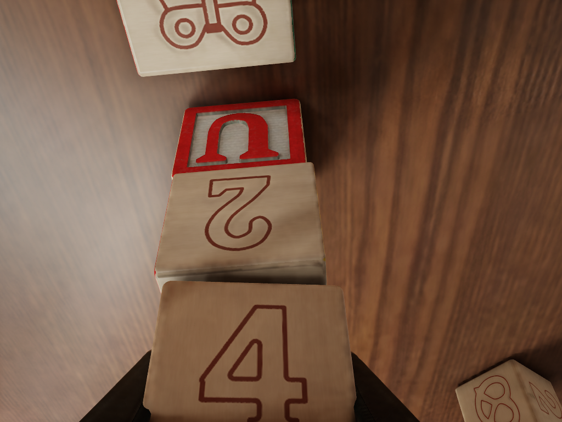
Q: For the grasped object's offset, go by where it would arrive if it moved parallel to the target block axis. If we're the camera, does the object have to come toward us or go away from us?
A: away from us
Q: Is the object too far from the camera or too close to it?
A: Too close to the camera, by 1.5 mm.
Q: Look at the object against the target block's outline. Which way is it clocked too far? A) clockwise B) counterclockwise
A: A
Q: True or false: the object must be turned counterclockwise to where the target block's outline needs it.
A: True
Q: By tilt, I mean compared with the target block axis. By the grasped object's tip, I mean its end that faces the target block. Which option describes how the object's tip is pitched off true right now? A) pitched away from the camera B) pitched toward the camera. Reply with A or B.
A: B
